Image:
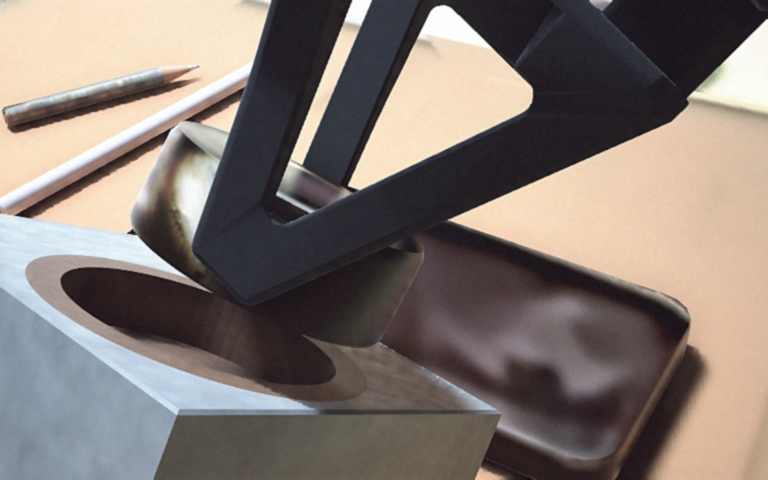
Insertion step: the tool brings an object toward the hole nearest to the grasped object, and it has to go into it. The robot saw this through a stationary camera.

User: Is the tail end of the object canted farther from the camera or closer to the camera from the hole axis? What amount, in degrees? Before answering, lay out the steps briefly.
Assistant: If it were straight, the object would be seen about 79° from end-on
It's seen about 77° from end-on
Its tail end leans 79 - 77 = 2° closer to the camera, so its leading end points farther from the camera
Final answer: Closer, 2°
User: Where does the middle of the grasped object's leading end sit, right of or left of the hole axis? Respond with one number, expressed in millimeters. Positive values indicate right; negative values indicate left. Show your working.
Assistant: Leading end at (256, 276), hole at (201, 322)
Gap along the axis ≈ 11.3 mm
Pushed straight in, it lands at (236, 330)
Its miss has a component of 35.2 px right
Scale that way ≈ 5.22 px/mm
Offset = 35.2 / 5.22 = 6.7 mm
Final answer: 6.7
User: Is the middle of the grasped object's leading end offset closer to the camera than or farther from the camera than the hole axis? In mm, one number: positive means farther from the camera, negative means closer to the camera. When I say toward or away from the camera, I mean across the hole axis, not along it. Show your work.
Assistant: Leading end at (256, 276), hole at (201, 322)
Gap along the axis ≈ 11.3 mm
Pushed straight in, it lands at (236, 330)
Its miss has a component of 4.9 px farther from the camera
Scale that way ≈ 1.28 px/mm
Offset = 4.9 / 1.28 = 3.8 mm
Final answer: 3.8
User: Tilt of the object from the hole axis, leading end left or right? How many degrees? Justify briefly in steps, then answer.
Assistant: Leading end at (256, 276)
20 mm back along its center line: (303, 185)
If it were straight, that would be at (292, 180)
The difference has a component of 12.2 px right
At about 5.26 px/mm, that's 12.2 / 5.26 = 2.3 mm
Its tail end leans asin(2.3 / 20) = 7° that way, so its leading end points left
Final answer: Left, 7°
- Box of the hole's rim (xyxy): [61, 267, 335, 385]
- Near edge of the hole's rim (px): (185, 360)
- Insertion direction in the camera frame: [-0.36, 0.92, 0.13]
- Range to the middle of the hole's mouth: 22.5 cm
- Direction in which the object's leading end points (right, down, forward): [-0.47, 0.87, 0.15]
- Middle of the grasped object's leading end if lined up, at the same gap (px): (222, 268)
